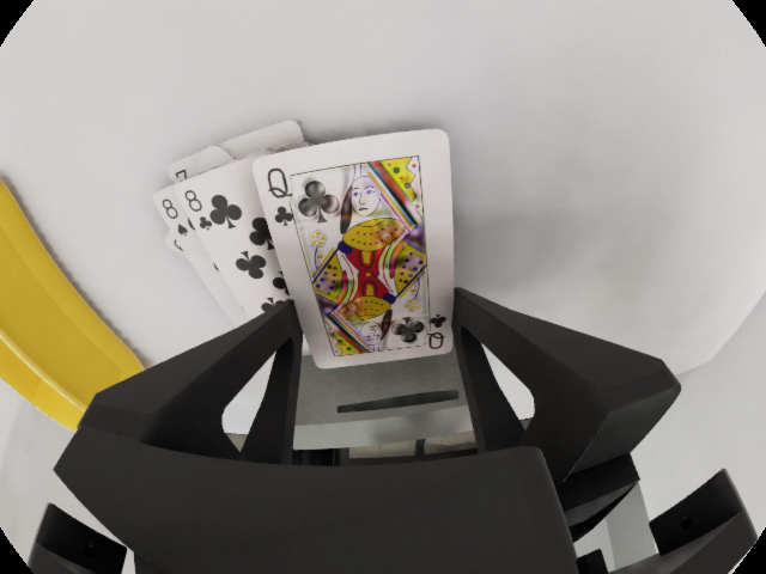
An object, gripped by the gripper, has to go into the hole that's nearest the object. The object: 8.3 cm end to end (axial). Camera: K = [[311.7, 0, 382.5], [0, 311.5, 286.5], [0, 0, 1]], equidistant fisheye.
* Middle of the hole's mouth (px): [397, 401]
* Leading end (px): [384, 361]
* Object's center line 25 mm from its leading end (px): [375, 313]
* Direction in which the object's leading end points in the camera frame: [0.13, 0.82, 0.56]
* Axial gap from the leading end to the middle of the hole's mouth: 34.2 mm
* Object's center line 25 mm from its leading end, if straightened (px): [372, 322]
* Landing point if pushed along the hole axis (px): [395, 398]
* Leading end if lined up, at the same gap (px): [386, 366]
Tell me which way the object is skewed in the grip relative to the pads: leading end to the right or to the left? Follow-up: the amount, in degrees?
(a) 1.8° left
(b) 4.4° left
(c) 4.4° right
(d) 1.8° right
c
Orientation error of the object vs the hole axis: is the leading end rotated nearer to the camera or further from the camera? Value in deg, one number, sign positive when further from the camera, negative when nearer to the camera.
-8.7
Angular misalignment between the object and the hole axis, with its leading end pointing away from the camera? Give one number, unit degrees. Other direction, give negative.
-8.7
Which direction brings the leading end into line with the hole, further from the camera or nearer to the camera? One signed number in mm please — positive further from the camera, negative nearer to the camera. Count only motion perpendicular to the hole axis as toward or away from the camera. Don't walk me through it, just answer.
-2.2
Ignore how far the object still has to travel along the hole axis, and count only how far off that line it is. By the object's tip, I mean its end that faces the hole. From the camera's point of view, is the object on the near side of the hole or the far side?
The far side.
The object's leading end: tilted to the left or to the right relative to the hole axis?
Left
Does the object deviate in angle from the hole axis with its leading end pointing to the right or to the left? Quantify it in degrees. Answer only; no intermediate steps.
4.1° left
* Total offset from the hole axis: 2.2 mm
